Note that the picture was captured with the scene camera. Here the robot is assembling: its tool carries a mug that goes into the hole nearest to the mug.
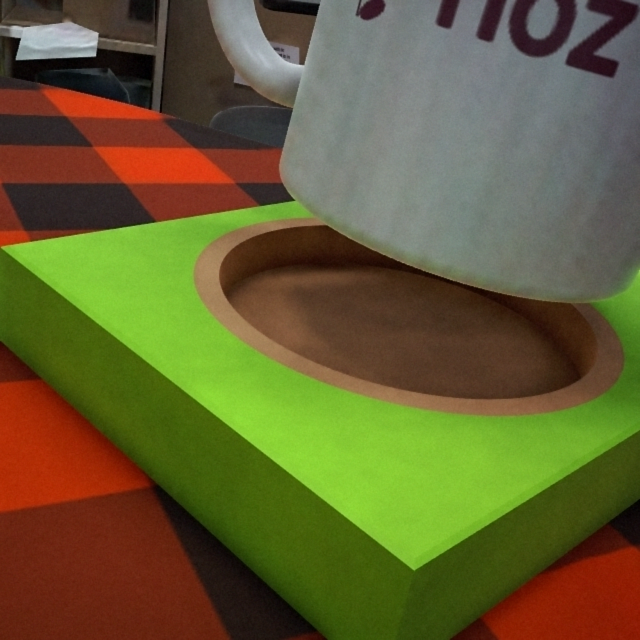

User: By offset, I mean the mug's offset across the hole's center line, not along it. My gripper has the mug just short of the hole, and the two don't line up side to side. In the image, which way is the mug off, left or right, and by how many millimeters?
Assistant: Right, 5.9 mm

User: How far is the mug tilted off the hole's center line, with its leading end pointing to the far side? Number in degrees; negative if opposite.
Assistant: -3

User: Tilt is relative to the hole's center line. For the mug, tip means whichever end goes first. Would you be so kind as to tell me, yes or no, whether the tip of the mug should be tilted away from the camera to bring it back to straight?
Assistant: Yes

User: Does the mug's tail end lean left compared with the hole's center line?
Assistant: no

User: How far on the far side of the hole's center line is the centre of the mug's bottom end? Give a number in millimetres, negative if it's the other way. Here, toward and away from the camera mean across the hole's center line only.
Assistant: 11.7

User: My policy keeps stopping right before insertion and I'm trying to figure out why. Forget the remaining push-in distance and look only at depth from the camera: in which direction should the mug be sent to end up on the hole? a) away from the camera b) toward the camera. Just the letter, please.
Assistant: b

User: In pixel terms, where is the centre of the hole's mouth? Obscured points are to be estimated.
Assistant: (407, 296)

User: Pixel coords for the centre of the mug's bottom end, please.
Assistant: (450, 225)

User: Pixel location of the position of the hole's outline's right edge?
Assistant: (598, 340)

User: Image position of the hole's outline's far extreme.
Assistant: (423, 235)

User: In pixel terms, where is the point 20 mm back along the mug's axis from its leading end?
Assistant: (479, 141)

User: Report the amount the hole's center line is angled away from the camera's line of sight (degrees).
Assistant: 67

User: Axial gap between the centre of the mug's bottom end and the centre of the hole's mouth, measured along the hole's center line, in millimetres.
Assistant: 14.7 mm

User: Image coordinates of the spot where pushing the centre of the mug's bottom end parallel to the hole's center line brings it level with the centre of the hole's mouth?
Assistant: (436, 283)

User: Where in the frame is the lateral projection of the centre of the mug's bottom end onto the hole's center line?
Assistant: (420, 236)

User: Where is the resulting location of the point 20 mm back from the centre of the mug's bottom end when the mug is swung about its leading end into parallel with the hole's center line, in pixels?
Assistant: (471, 140)
